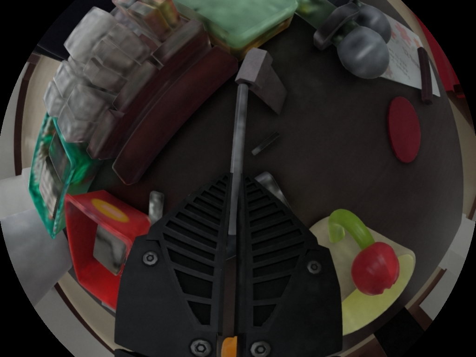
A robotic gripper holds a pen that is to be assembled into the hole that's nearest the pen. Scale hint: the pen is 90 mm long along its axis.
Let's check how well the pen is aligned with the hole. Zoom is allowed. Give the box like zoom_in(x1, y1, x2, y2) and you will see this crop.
zoom_in(180, 60, 280, 160)
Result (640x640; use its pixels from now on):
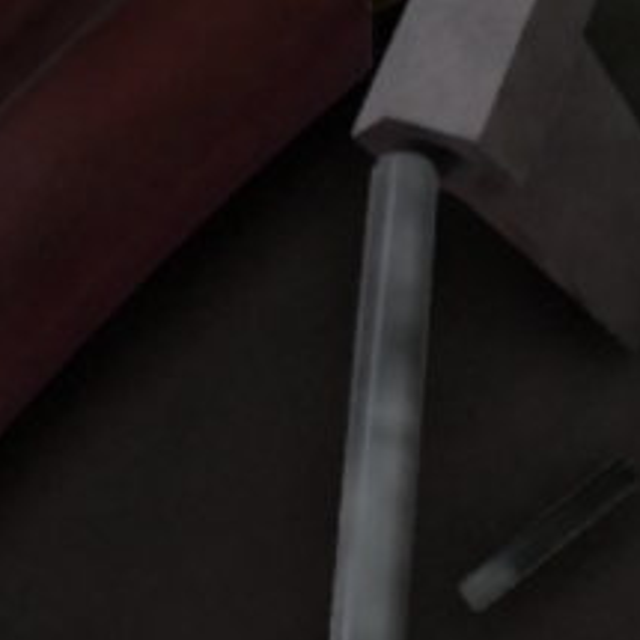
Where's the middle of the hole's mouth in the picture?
(435, 160)
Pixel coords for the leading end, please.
(405, 166)
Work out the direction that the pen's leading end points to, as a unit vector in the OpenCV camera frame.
[0.08, -1.00, 0.04]
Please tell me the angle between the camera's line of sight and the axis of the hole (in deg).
68.5°
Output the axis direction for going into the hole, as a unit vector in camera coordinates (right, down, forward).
[0.34, -0.92, -0.17]
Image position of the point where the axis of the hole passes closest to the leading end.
(429, 175)
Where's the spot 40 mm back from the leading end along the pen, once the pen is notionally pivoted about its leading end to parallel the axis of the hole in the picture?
(264, 535)
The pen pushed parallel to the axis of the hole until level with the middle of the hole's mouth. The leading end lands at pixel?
(411, 151)
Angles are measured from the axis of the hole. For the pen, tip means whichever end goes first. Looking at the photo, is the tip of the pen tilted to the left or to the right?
To the left.
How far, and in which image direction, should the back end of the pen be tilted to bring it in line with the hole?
13.8° to the left
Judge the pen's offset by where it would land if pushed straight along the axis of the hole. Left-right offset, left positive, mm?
2.6 mm
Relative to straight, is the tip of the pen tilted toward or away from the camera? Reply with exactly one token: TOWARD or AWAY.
AWAY
